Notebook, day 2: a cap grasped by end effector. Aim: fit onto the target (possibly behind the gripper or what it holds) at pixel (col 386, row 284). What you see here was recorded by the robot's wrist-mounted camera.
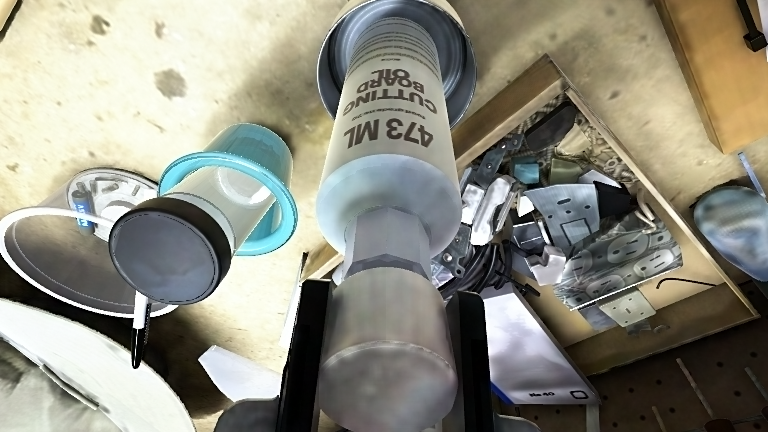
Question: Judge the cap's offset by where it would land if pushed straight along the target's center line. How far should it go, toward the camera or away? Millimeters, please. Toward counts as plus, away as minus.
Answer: -1.6 mm
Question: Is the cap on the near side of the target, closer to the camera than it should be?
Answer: Yes
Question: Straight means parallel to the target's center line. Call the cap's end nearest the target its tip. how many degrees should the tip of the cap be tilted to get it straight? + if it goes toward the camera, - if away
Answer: +12°
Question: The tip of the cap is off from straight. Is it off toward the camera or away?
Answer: away
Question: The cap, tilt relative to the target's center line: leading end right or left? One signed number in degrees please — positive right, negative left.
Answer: -1
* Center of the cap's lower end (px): (386, 313)
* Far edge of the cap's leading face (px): (385, 354)
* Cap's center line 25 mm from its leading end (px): (386, 393)
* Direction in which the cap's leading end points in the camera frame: [0.01, -0.51, 0.86]
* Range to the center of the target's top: 12.4 cm
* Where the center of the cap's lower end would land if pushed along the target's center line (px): (387, 281)
